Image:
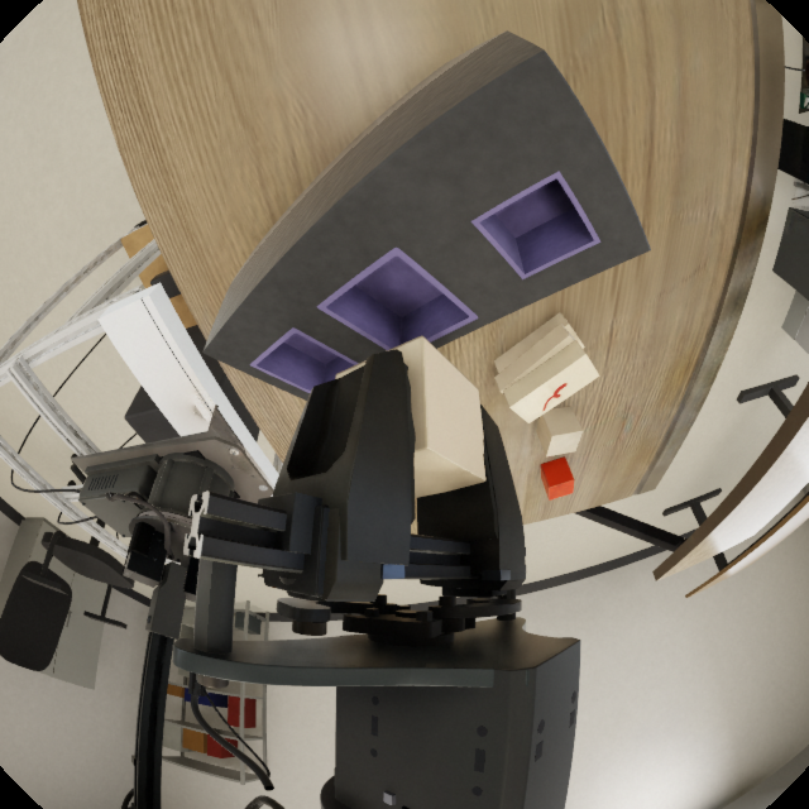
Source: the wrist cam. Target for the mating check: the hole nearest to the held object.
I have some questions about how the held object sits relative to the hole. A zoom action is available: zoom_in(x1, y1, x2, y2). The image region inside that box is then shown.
zoom_in(290, 210, 550, 470)
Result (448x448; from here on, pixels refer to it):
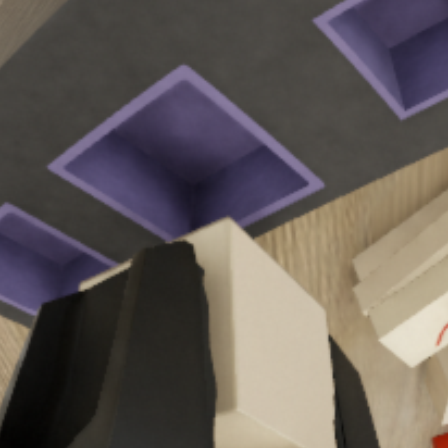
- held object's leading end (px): x=206, y=293
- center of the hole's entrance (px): x=186, y=174
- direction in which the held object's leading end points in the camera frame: [-0.01, -0.87, 0.49]
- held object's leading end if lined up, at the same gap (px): x=177, y=292
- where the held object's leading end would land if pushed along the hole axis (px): x=211, y=174
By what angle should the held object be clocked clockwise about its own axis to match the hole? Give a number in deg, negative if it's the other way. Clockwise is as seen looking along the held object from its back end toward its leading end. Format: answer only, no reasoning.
-8
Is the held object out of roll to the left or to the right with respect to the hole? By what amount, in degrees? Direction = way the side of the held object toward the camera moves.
right, 8°
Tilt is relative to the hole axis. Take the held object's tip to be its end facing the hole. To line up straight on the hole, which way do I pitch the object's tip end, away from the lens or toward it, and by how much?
Toward the lens, 2°
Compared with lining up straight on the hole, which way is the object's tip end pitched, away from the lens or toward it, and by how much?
Away from the lens, 2°
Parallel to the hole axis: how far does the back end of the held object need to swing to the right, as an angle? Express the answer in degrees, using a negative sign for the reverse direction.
-3
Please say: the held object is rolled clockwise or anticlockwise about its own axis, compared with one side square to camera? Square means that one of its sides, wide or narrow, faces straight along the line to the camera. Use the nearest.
anticlockwise
